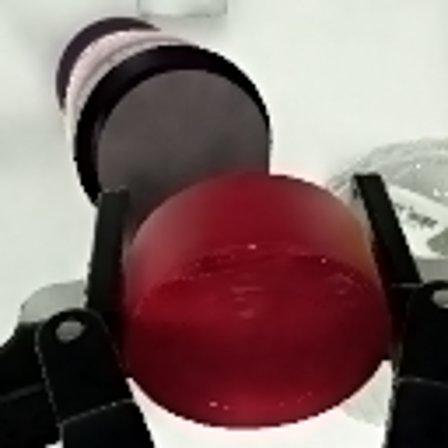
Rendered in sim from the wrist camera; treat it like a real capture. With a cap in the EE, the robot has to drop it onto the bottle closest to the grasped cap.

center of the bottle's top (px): (186, 161)
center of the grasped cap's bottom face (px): (248, 273)
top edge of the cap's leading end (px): (253, 171)
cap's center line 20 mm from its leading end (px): (257, 346)
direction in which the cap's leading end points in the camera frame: [-0.06, -0.67, 0.74]
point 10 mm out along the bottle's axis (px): (196, 173)
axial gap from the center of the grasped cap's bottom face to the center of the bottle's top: 33.6 mm
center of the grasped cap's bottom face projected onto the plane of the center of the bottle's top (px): (207, 218)
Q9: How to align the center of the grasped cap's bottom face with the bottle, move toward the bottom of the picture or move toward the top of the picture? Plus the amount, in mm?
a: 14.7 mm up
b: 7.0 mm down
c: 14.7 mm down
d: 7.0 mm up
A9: a
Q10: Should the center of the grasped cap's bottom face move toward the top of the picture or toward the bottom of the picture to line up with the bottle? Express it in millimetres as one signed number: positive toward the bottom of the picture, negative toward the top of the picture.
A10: -14.7
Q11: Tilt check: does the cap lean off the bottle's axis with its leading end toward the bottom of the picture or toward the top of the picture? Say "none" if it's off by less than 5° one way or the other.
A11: up
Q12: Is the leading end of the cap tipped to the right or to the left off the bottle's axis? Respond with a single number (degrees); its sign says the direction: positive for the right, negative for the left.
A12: 12
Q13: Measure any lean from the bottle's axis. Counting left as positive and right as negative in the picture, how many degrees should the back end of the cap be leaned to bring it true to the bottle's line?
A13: -12°
